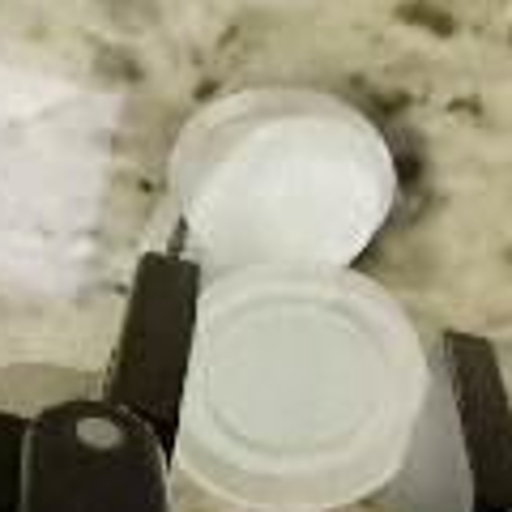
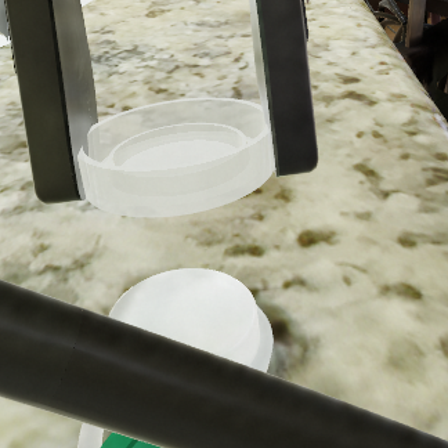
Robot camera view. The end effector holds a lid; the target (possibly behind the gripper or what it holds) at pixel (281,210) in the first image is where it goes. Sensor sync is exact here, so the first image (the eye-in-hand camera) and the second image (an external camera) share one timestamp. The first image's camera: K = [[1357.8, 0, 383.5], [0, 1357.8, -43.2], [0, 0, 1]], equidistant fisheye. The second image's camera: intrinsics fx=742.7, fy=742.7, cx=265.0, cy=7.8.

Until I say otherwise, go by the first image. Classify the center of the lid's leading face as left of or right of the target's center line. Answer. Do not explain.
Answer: right
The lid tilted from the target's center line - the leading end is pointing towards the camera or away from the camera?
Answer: away
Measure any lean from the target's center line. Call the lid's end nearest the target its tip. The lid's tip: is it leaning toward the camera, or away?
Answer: away
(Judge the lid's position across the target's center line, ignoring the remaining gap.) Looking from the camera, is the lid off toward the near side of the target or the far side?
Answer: Far side
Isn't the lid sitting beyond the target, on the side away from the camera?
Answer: Yes
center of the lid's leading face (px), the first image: (292, 372)
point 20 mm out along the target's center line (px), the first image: (279, 298)
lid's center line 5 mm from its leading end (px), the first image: (292, 394)
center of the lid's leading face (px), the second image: (180, 171)
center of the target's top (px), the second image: (182, 314)
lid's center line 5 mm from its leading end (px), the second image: (177, 142)
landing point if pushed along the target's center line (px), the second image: (195, 321)
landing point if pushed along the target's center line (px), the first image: (293, 227)
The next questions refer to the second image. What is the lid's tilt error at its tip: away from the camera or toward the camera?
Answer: The tip is off by 10° toward the camera.
